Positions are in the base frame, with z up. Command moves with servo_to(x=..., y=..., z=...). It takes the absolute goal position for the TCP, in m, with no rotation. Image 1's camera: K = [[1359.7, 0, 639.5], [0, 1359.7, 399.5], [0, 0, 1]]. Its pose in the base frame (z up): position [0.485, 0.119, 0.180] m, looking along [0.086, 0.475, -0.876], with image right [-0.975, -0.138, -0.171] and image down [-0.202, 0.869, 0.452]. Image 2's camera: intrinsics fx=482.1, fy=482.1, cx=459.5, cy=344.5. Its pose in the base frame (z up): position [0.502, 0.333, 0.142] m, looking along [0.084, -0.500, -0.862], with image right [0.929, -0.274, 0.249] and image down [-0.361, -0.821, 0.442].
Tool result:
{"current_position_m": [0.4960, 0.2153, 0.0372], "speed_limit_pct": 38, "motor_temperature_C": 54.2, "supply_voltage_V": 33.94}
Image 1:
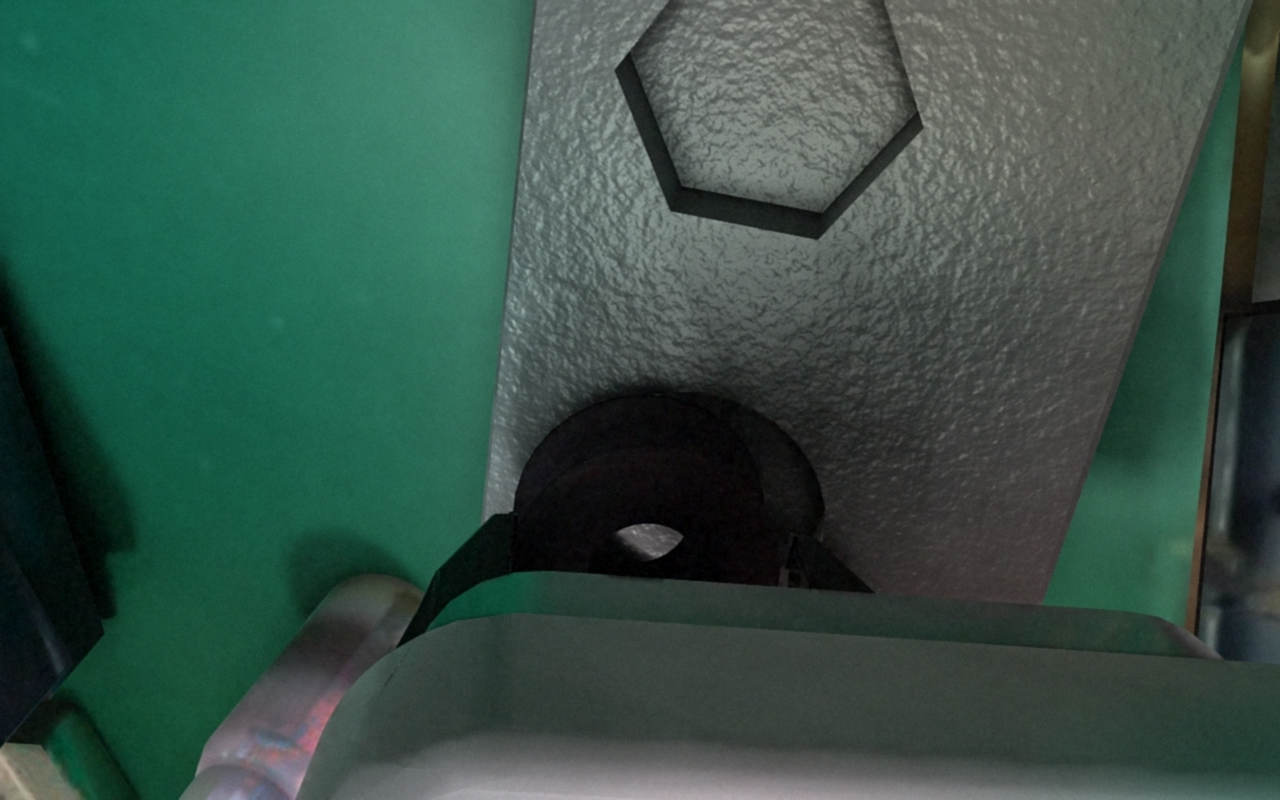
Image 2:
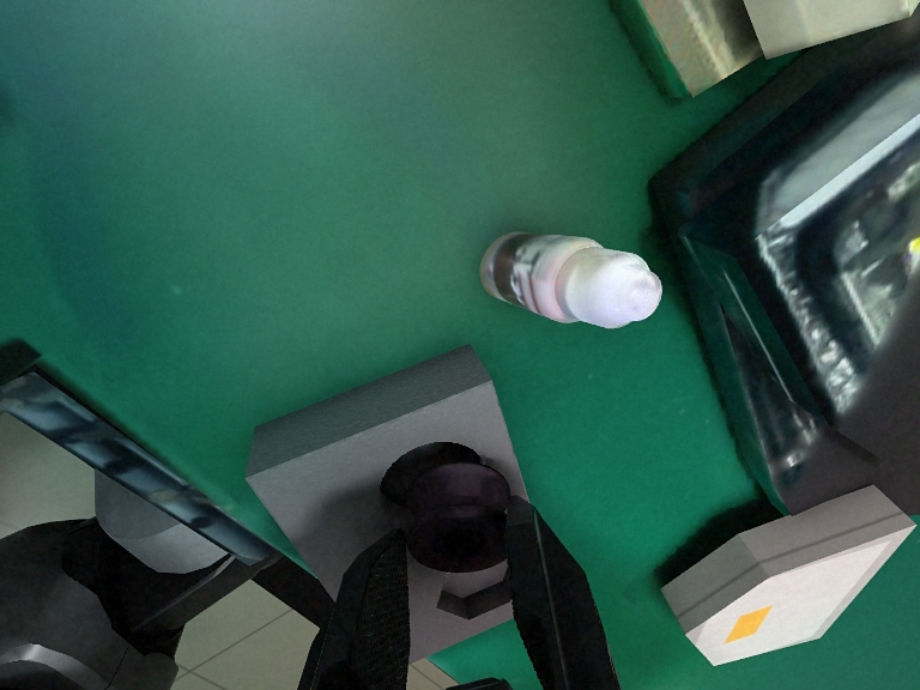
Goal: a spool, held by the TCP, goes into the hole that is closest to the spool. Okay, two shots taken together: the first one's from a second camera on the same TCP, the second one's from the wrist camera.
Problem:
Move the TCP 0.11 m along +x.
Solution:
servo_to(x=0.6060, y=0.2153, z=0.0372)

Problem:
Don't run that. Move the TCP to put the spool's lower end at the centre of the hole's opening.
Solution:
servo_to(x=0.4896, y=0.2171, z=0.0320)
